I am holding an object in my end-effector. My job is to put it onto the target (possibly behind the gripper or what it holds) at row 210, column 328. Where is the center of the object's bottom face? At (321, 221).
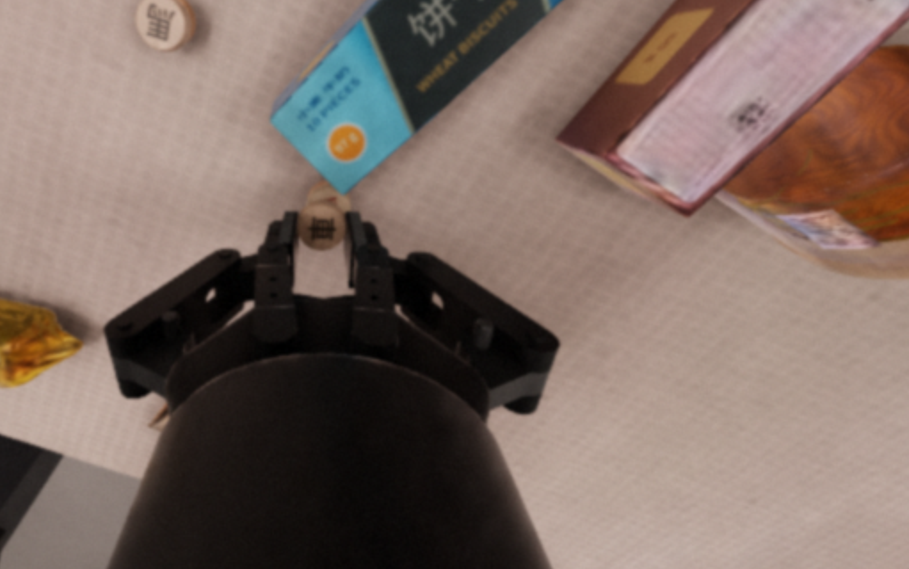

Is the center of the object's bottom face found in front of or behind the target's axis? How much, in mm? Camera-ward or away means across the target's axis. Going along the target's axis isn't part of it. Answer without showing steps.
0 mm
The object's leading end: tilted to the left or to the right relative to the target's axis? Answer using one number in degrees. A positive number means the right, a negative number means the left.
-1
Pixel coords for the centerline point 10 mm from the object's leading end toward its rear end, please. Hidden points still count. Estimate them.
(321, 228)
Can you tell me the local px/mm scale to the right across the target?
1.8
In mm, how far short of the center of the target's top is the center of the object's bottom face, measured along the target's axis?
Unclear at this size: about 12 to 35 mm. A closer look would settle it.
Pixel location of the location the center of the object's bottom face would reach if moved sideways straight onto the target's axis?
(328, 222)
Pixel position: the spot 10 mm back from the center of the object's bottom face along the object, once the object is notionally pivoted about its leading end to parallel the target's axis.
(321, 229)
